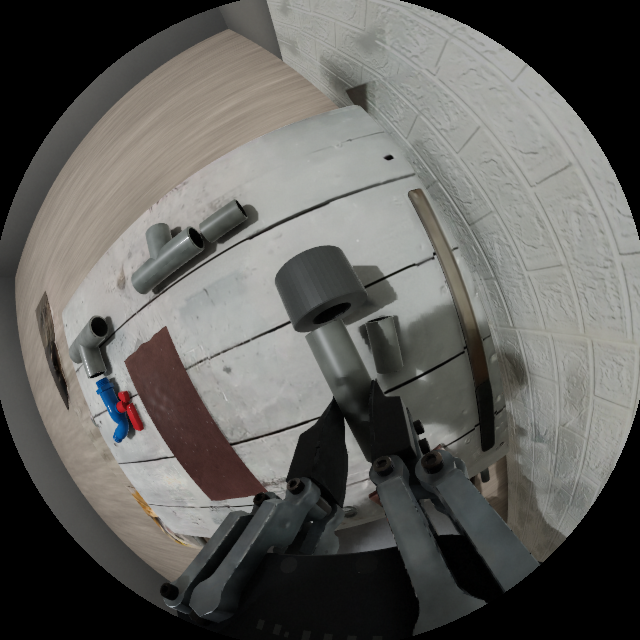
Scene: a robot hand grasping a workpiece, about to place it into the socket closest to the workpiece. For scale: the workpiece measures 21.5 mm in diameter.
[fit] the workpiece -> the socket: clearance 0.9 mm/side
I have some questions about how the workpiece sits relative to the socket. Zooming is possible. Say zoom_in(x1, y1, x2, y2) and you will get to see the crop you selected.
zoom_in(240, 260, 430, 450)
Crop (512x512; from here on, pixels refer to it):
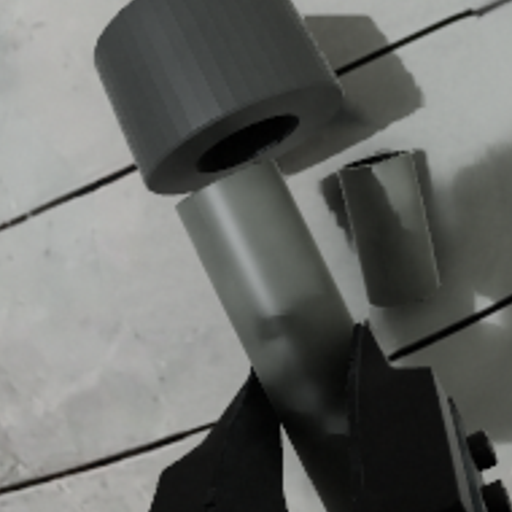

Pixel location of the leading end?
[224, 183]

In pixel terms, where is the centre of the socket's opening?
[247, 145]

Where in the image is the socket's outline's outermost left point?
[195, 170]

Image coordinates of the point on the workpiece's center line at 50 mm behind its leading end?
[335, 410]

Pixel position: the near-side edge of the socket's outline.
[241, 128]

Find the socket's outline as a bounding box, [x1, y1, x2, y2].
[195, 114, 299, 173]

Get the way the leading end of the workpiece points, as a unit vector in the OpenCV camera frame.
[-0.44, -0.89, 0.15]

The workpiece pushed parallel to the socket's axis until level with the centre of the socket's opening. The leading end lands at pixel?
[211, 157]

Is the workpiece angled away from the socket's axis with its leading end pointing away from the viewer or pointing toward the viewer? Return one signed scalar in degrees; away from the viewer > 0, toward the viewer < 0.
-7
